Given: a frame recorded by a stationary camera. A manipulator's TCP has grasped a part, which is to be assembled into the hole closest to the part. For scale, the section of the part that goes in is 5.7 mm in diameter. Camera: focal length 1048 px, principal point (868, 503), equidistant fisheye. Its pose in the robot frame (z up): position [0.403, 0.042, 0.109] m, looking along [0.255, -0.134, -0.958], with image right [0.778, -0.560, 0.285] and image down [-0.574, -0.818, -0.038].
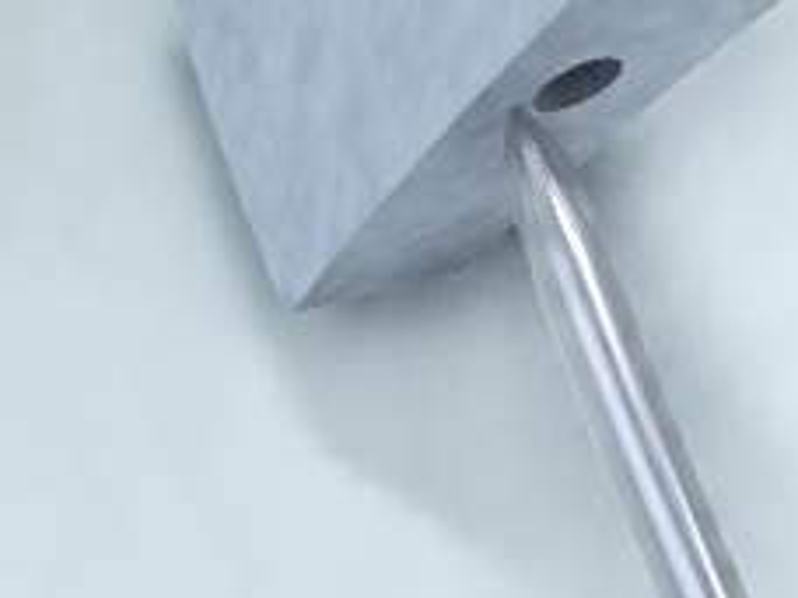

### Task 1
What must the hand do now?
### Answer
Tilt the part's back end 5° to the right and 5° further from the camera, pivoting on its leading end. Move the part 0.5 cm to the right and 0.3 cm further from the camera. Then guide it straight in.
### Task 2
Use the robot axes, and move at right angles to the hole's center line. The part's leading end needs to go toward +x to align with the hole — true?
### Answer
yes
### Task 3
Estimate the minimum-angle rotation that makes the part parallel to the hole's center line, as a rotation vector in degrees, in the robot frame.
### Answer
[4, -1, 6]
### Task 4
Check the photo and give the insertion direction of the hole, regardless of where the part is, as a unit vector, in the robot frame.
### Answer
[0.14, 0.99, 0.00]
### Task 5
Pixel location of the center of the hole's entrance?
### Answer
(577, 85)
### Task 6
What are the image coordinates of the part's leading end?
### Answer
(515, 110)
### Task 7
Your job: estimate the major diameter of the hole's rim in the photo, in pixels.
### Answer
101
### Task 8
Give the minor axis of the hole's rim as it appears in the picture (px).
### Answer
36
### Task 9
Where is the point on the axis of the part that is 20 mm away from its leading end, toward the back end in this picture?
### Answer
(606, 357)
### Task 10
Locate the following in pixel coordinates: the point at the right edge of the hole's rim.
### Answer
(623, 63)
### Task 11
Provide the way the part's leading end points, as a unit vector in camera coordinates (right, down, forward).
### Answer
[-0.38, -0.92, -0.01]
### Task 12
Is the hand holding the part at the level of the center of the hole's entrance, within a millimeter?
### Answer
yes
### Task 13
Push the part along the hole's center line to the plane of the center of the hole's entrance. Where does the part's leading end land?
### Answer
(512, 102)
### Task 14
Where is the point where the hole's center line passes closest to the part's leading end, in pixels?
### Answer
(581, 92)
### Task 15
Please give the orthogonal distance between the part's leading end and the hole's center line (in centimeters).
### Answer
0.6
